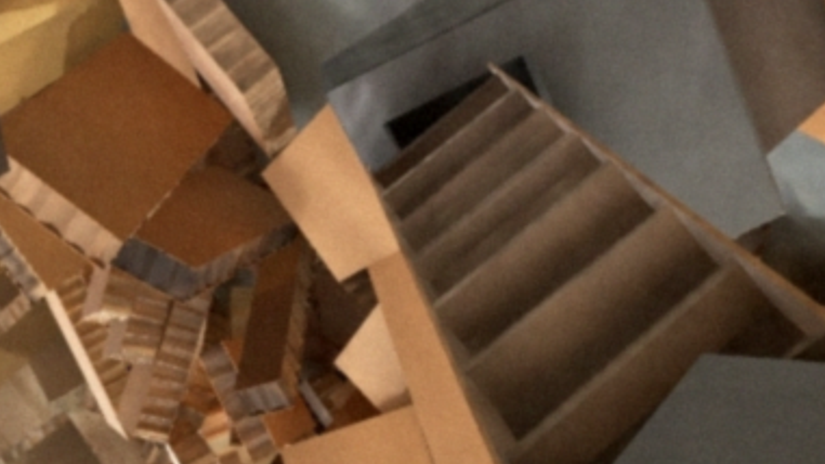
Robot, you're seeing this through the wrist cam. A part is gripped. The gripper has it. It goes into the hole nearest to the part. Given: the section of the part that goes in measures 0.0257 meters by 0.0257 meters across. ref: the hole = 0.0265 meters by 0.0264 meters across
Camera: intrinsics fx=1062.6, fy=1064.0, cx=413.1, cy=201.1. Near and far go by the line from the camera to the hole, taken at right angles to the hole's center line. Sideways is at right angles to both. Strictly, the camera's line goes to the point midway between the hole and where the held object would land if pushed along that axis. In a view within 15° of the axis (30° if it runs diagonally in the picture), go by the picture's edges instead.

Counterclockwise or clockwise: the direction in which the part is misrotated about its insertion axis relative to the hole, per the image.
counterclockwise

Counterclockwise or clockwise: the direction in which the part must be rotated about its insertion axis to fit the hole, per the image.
clockwise

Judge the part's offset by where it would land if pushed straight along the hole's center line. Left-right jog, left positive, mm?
-3.2 mm

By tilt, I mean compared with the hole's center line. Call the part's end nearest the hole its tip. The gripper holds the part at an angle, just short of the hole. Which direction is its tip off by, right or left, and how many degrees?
Left, 4 degrees

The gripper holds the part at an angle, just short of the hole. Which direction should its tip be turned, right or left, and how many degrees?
Right, 4 degrees
